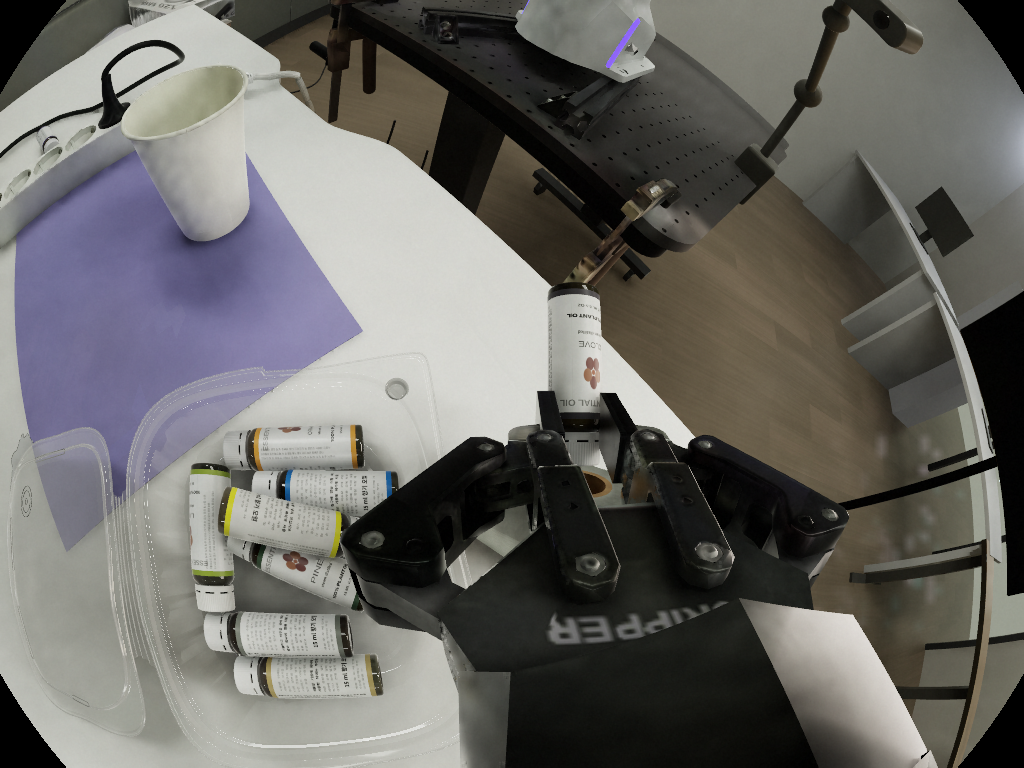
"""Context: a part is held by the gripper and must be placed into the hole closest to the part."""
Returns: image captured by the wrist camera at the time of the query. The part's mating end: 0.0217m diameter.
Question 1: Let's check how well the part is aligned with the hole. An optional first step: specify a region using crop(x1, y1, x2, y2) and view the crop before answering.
crop(380, 250, 690, 560)
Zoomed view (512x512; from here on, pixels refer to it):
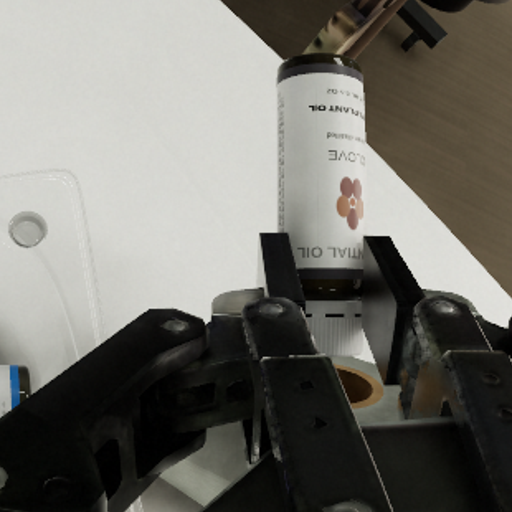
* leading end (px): (321, 354)
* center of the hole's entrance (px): (328, 384)
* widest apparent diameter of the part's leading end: 82 px
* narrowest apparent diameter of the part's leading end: 5 px
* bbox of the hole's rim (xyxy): [283, 366, 372, 404]
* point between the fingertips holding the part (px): (322, 269)
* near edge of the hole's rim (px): (325, 403)
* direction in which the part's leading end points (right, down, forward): [-0.01, 0.99, -0.14]
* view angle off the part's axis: 87 degrees
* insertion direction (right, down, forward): [-0.09, 0.98, 0.19]
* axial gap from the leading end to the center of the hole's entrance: 10 mm
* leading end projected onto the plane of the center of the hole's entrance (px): (316, 389)
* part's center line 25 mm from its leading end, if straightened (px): (334, 261)
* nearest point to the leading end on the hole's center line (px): (333, 349)

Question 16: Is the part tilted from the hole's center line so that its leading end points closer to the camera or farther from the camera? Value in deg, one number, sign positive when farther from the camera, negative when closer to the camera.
-18

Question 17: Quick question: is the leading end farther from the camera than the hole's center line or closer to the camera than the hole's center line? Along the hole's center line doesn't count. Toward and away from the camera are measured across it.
closer

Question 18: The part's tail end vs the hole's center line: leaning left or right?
left

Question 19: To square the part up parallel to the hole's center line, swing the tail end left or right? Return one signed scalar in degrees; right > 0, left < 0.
8
